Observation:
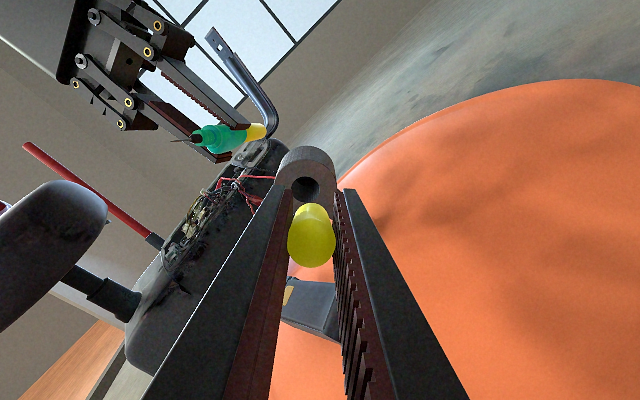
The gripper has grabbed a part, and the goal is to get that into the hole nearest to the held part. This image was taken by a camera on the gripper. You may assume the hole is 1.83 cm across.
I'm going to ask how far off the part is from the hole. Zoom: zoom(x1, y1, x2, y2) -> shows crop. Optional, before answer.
zoom(190, 100, 490, 400)
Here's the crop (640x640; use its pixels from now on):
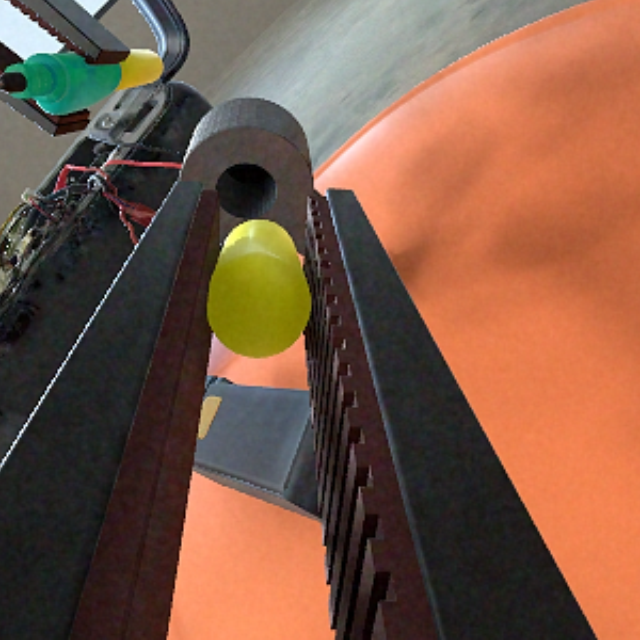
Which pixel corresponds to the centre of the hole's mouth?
[246, 191]
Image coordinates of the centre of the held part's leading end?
[259, 255]
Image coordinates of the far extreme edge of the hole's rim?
[244, 218]
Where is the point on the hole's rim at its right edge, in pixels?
[277, 194]
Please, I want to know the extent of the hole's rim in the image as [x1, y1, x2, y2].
[215, 163, 277, 218]
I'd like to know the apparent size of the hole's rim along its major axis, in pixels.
62
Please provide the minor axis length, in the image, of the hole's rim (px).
55
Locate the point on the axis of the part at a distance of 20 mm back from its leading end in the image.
[258, 272]
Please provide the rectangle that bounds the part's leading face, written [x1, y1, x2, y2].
[222, 219, 295, 291]
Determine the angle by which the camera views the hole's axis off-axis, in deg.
25.9
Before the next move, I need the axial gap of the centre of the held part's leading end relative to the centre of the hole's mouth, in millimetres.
42
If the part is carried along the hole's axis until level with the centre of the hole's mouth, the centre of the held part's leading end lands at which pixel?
[262, 179]
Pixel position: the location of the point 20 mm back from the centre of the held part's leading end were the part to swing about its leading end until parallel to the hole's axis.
[256, 310]
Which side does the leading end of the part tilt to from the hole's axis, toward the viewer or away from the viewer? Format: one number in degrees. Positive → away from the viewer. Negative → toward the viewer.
23.2
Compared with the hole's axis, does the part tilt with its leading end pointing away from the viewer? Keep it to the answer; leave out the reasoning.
yes
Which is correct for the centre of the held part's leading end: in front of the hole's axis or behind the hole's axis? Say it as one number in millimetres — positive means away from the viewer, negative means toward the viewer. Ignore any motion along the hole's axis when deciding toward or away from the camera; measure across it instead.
-4
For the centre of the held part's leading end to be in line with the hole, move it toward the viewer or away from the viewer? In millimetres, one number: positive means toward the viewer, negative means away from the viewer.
-4
